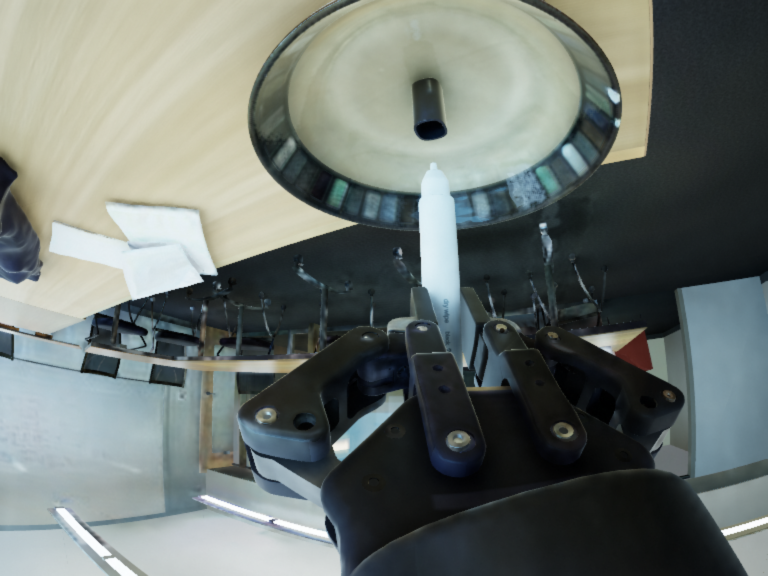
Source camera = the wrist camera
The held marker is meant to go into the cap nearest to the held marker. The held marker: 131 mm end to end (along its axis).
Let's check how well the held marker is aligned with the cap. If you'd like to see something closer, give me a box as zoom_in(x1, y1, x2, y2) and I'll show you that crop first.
zoom_in(350, 80, 510, 240)
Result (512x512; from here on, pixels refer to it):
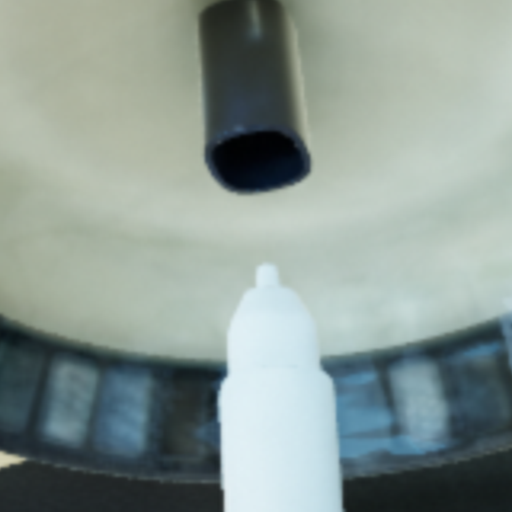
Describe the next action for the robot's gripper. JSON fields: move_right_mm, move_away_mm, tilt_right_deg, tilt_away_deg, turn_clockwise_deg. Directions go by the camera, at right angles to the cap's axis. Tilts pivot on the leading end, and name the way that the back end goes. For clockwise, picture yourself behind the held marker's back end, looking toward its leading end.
{"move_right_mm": 0.1, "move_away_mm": -7.0, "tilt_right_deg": 0, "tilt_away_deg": -1, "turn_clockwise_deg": 0}
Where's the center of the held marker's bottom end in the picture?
(266, 266)
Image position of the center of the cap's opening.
(258, 160)
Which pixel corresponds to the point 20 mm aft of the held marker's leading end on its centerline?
(274, 366)
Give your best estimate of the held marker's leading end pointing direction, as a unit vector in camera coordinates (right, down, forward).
[0.00, -0.96, 0.28]
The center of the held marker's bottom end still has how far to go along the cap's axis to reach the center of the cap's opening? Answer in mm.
18.2 mm
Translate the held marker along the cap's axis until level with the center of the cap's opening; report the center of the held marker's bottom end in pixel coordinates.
(259, 185)
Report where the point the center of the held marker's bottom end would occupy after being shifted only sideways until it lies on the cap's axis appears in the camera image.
(265, 242)
